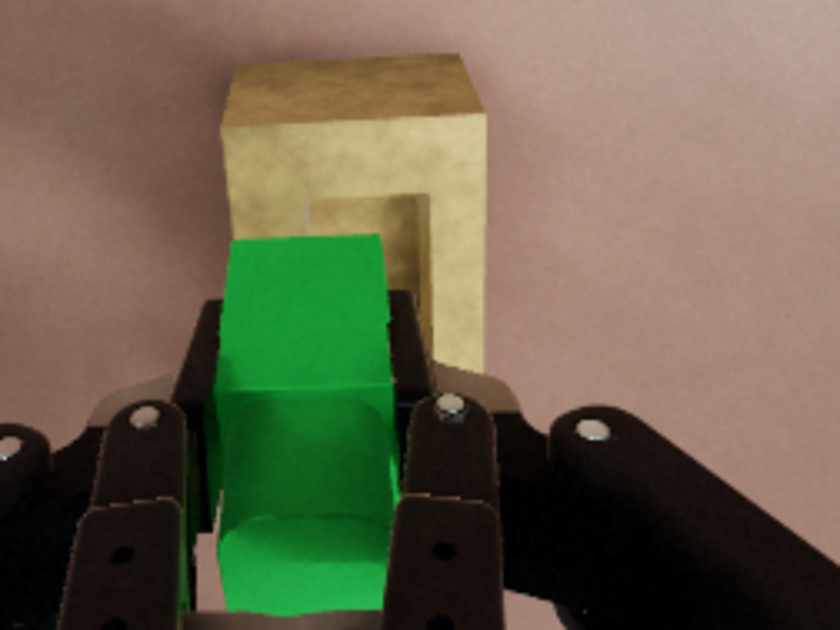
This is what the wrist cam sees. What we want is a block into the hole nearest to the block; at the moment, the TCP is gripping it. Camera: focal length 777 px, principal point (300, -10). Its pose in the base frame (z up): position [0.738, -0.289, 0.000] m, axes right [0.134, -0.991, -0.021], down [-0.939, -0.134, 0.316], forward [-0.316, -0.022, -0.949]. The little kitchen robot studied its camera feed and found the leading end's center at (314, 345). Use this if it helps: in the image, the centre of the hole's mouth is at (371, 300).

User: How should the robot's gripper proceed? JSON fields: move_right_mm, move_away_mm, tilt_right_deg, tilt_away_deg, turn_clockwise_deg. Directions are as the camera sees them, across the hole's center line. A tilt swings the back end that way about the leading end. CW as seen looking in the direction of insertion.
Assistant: {"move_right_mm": 14.4, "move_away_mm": 12.5, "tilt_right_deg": 0, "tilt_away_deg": -5, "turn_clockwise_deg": 0}
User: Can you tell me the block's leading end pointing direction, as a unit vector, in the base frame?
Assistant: [0.09, 0.02, -1.00]
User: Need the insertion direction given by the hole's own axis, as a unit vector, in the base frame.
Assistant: [0.00, 0.00, -1.00]
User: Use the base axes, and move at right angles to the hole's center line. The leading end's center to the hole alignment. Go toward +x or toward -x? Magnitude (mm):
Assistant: -x, 9.5 mm
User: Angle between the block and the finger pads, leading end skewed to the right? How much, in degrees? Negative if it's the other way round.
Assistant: 0
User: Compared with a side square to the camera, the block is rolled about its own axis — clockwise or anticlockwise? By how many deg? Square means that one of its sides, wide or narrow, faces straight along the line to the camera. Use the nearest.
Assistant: anticlockwise, 3°
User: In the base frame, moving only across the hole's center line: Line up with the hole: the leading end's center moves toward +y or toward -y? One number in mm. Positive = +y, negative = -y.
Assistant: -16.5
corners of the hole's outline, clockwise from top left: (302, 199), (430, 193), (434, 392), (317, 396)
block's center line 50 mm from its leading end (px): (314, 592)
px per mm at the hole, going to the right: 3.8
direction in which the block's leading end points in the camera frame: [0.02, -0.40, 0.91]
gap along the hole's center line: 28.7 mm
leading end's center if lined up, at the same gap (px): (379, 387)
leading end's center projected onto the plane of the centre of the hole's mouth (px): (314, 262)
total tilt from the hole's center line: 5°
